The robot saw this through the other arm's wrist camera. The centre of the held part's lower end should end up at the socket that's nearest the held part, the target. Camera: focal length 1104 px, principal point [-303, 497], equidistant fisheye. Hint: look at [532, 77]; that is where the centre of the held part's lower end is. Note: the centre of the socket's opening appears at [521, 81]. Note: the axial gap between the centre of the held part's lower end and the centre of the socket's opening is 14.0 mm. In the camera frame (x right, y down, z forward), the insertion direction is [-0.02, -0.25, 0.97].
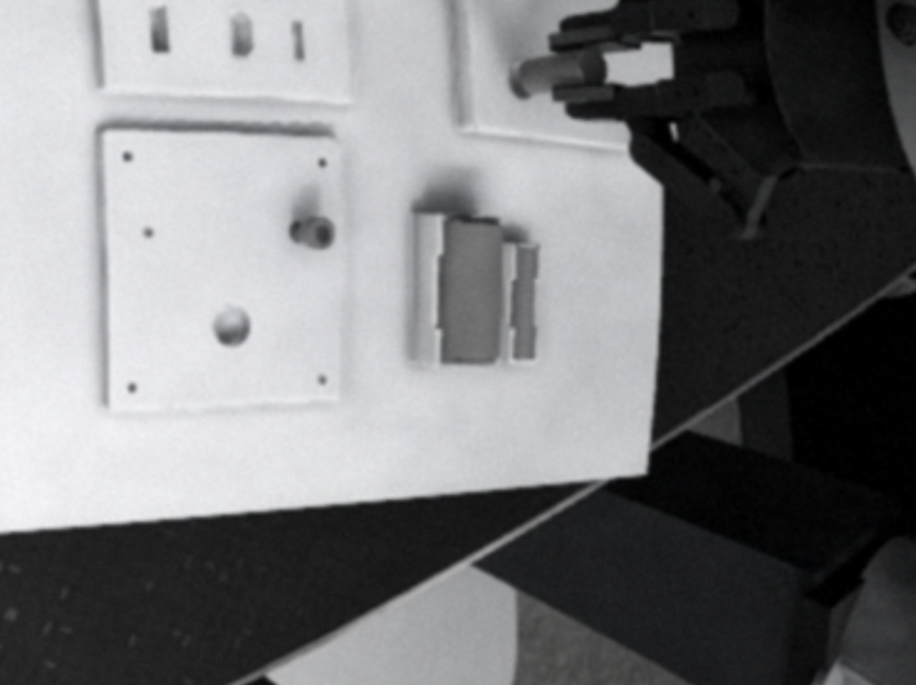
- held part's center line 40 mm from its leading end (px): [581, 68]
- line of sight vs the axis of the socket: 44°
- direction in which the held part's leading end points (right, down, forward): [0.17, -0.25, 0.95]
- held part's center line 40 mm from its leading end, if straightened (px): [593, 71]
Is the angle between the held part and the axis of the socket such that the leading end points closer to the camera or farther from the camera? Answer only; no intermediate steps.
farther
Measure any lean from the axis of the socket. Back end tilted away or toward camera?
toward
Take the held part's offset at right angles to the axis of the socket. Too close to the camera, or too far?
Too close.
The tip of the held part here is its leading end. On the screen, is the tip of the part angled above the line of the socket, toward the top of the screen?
No
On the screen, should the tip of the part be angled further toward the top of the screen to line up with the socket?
Yes
